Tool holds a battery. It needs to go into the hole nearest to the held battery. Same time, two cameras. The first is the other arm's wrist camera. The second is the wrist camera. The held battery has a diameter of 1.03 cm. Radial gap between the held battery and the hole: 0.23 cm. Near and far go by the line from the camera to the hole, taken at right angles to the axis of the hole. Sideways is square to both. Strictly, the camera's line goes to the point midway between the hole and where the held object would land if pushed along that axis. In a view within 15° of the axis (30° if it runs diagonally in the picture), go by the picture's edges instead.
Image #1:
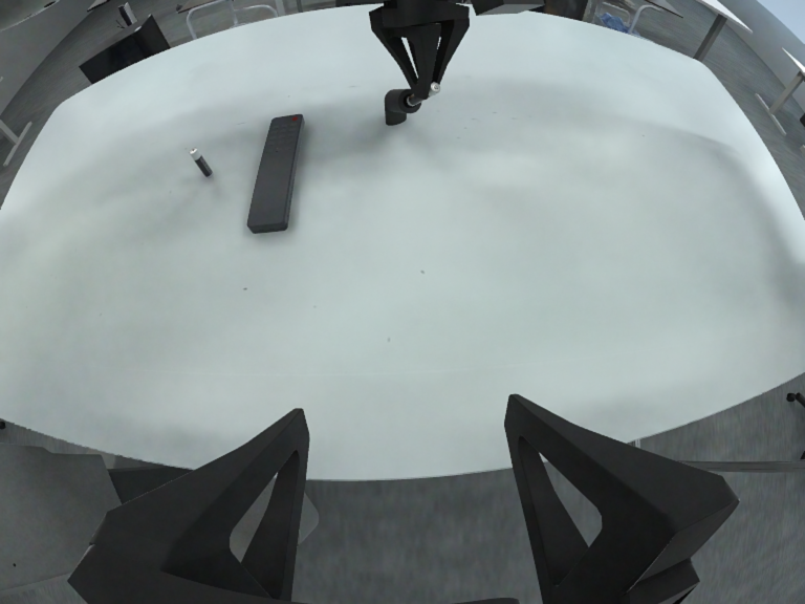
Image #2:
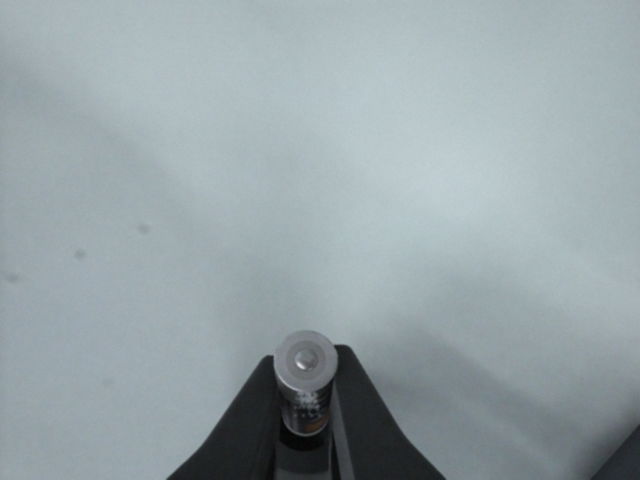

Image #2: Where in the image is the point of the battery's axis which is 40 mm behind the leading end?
(305, 365)

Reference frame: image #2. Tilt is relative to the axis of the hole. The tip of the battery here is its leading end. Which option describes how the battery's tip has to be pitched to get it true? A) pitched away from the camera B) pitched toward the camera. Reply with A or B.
B

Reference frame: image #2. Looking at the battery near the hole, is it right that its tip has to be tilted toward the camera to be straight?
Yes

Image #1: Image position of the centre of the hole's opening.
(410, 101)

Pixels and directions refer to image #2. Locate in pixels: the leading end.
(305, 412)

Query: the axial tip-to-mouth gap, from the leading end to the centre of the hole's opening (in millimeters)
3 mm

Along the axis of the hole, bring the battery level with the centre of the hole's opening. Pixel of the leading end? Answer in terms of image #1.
(410, 101)

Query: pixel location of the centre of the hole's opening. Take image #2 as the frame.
(302, 418)

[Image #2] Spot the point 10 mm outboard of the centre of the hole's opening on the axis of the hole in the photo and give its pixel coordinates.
(311, 397)

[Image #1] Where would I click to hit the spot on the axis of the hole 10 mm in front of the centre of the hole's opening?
(414, 101)

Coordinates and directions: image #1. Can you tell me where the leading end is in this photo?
(411, 101)

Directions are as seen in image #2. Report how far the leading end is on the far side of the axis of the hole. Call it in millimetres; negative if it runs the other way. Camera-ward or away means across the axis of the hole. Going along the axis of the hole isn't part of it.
0

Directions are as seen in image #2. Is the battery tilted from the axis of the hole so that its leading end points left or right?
Right

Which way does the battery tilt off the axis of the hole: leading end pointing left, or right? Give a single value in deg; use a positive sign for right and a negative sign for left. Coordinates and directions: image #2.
4

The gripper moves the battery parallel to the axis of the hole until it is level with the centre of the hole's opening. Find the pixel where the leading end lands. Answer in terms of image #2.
(303, 418)

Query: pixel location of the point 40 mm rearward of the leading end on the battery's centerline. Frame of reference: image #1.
(433, 88)
